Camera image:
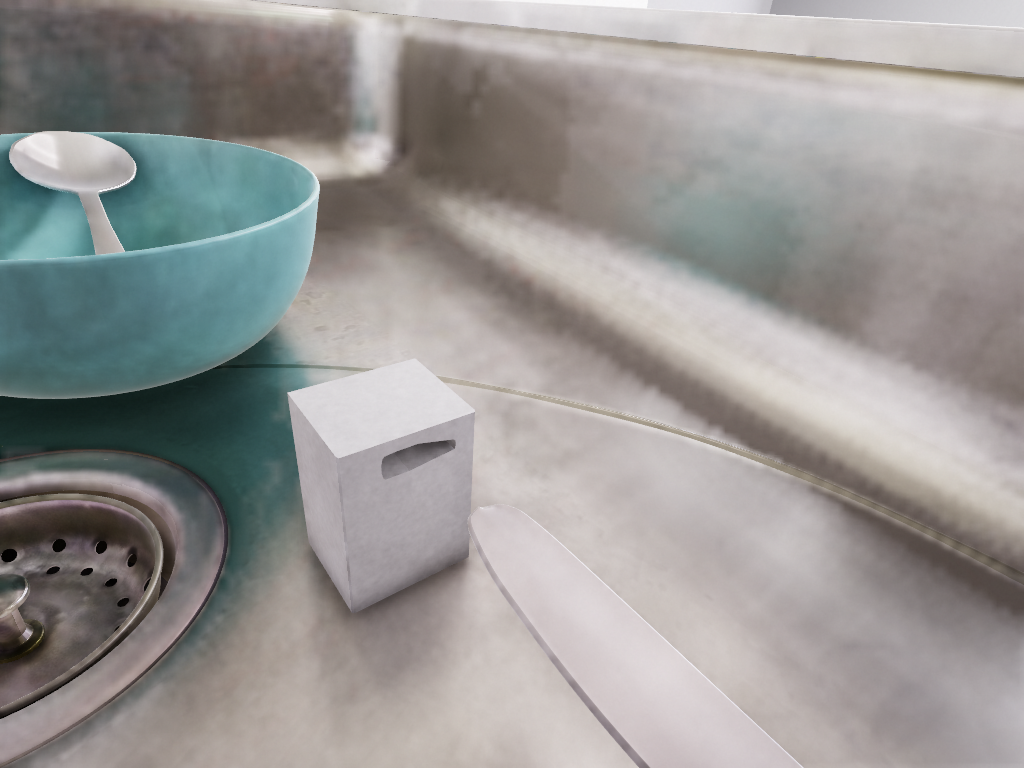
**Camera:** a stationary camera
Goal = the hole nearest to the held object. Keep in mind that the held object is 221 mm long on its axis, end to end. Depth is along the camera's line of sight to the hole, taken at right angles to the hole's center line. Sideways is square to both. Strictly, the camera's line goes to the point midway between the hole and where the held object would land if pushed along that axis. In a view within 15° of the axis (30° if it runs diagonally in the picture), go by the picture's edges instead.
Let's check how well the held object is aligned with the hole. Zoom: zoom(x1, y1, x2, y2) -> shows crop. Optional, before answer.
zoom(320, 340, 710, 730)
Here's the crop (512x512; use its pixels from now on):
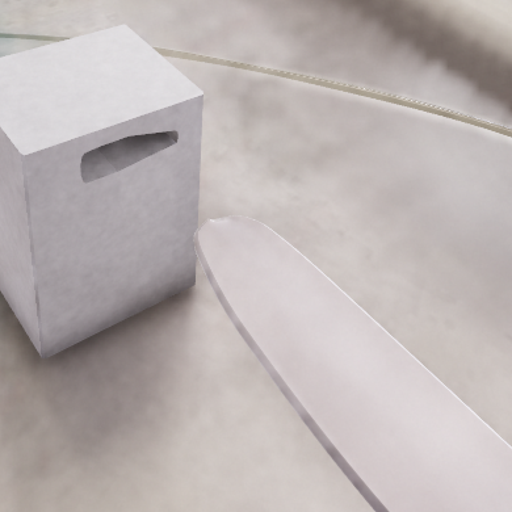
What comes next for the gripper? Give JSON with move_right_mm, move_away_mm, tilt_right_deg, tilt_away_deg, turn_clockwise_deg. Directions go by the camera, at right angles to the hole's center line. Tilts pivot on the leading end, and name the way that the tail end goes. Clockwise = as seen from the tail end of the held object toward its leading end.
{"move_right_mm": -1.6, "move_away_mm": 1.8, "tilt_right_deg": -1, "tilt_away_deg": 0, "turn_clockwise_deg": 0}
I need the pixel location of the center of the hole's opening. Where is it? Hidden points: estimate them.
(131, 151)
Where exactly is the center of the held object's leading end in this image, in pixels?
(209, 220)
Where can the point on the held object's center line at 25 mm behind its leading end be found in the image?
(313, 323)
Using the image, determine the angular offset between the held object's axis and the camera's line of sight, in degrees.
53.2
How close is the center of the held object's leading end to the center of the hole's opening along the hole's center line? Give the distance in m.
0.0244 m
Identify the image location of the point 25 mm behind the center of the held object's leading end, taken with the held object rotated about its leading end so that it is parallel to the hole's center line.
(310, 326)
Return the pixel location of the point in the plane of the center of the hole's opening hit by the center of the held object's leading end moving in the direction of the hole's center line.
(133, 140)
